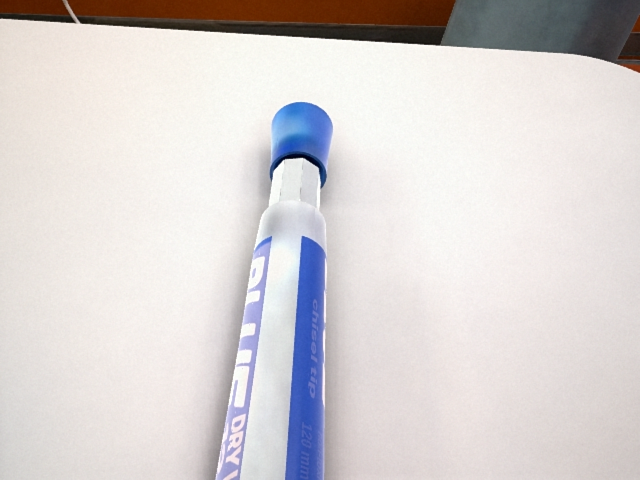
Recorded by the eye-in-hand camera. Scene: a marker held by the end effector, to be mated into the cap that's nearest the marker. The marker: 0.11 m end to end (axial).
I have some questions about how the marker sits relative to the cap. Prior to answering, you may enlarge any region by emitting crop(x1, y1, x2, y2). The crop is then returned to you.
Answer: crop(210, 130, 400, 320)
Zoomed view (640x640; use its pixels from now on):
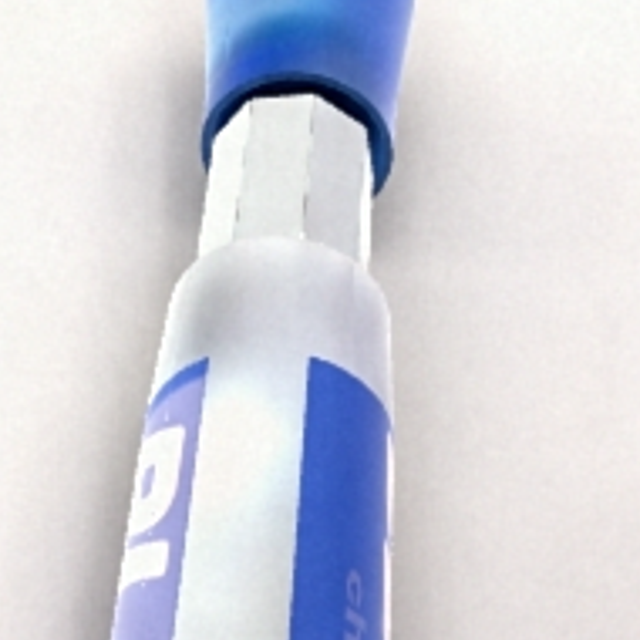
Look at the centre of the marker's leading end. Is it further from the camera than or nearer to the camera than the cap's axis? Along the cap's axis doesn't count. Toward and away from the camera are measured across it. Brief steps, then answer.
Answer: Leading end at [294, 158], cap at [296, 152]
Gap along the axis ≈ 2.9 mm
Pushed straight in, it lands at [296, 136]
Its miss has a component of 15.4 px nearer to the camera
Scale that way ≈ 9.92 px/mm
Offset = 15.4 / 9.92 = 1.6 mm
So: nearer
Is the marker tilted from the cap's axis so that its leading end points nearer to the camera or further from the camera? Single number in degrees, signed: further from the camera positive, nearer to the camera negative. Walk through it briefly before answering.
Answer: Leading end at [294, 158]
30 mm back along its center line: [269, 430]
If it were straight, that would be at [269, 425]
The difference has a component of 5.4 px further from the camera
At about 10.27 px/mm, that's 5.4 / 10.27 = 0.5 mm
Its tail end leans asin(0.5 / 30) = 1° that way, so its leading end points nearer to the camera
So: -1
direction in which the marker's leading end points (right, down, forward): [0.03, -0.70, 0.71]
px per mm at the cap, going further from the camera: 9.8
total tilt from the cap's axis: 1°
